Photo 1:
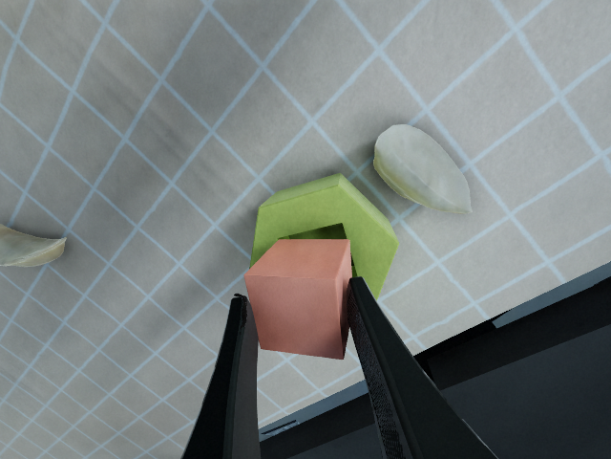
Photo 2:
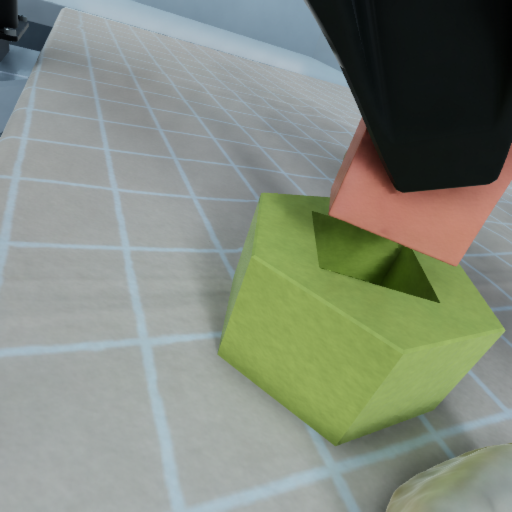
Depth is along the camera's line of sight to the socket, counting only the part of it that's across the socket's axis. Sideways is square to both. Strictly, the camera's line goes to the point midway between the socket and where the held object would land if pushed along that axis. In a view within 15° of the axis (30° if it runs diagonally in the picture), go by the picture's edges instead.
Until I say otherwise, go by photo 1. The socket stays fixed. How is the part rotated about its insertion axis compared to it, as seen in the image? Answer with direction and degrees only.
clockwise 10.8 degrees
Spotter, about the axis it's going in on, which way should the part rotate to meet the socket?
Counterclockwise
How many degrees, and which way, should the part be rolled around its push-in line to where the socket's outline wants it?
10.8° counterclockwise.
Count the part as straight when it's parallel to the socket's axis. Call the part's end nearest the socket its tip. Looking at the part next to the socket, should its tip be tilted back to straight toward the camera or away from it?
Its tip should be tilted back away from the camera.
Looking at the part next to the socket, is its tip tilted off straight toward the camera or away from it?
Its tip is tilted off toward the camera.
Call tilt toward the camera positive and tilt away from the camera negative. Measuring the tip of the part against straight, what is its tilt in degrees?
+1.9°
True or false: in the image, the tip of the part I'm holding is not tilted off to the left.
True
